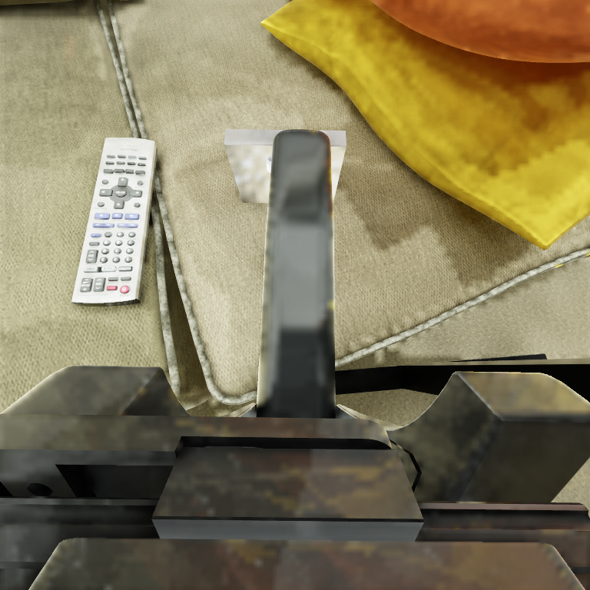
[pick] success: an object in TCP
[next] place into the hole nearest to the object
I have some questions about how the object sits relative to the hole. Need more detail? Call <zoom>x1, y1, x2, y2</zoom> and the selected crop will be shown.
<zoom>140, 10, 480, 350</zoom>
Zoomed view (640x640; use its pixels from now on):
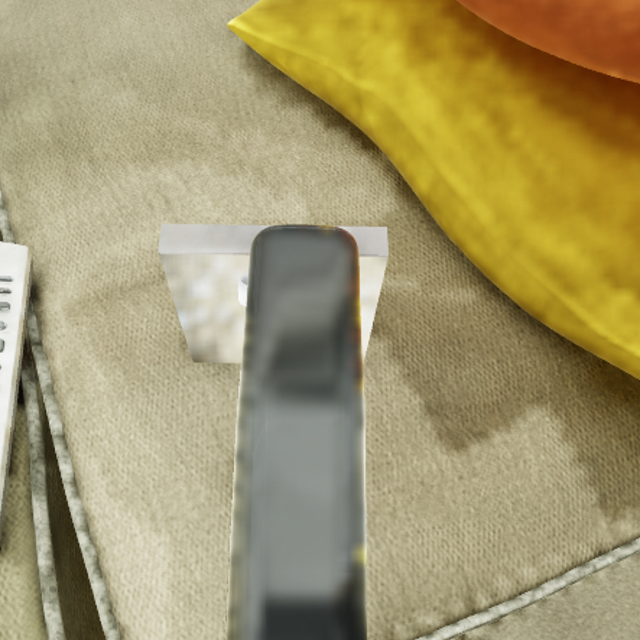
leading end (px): x=304, y=240
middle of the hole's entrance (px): x=286, y=292
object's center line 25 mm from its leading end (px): x=303, y=297
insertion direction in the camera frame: [0.02, -0.96, 0.29]
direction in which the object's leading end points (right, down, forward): [0.02, -0.99, 0.15]
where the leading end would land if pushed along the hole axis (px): x=304, y=234
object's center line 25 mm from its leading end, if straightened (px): x=304, y=291

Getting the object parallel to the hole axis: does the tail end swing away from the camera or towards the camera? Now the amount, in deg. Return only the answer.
8° towards

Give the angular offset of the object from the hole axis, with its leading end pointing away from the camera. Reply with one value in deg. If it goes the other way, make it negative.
-8

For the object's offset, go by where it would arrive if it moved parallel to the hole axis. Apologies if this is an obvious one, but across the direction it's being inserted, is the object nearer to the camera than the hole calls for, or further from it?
nearer
